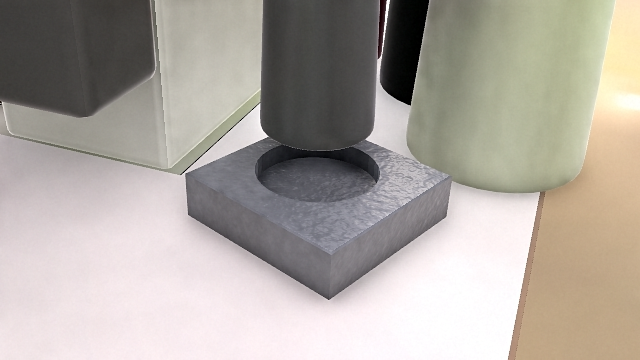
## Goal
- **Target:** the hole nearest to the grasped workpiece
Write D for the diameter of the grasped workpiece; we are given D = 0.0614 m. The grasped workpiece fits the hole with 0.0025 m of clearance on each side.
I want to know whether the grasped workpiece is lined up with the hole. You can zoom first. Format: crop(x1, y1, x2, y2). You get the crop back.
crop(60, 0, 400, 340)
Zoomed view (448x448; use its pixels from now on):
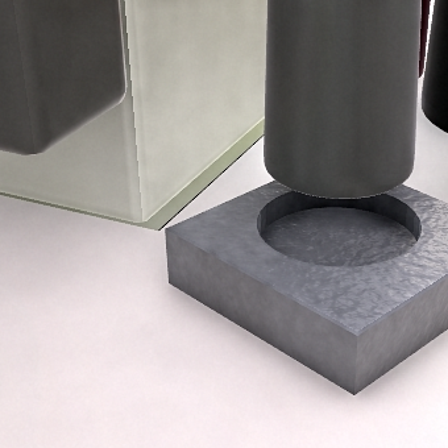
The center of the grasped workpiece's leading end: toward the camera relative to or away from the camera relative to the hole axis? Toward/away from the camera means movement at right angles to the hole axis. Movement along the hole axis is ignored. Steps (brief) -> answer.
Bottom at [338, 164], hole at [339, 222]
Gap along the axis ≈ 17.0 mm
Pushed straight in, it lands at [337, 201]
Its miss has a component of 21.4 px away from the camera
Scale that way ≈ 1.17 px/mm
Offset = 21.4 / 1.17 = 18.3 mm
Answer: away
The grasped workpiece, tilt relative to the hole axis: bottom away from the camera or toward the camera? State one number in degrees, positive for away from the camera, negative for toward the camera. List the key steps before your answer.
If it were straight, the grasped workpiece would be seen about 64° from end-on
It's seen about 63° from end-on
Its top leans 64 - 63 = 1° toward the camera, so its bottom points away from the camera
Answer: +1
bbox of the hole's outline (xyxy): [256, 185, 421, 266]
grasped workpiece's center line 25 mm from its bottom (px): [340, 108]
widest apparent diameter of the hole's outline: 165 px
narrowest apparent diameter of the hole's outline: 81 px
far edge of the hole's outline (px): [340, 185]
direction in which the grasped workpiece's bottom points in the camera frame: [-0.03, 0.86, 0.51]
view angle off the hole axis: 60°
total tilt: 1°
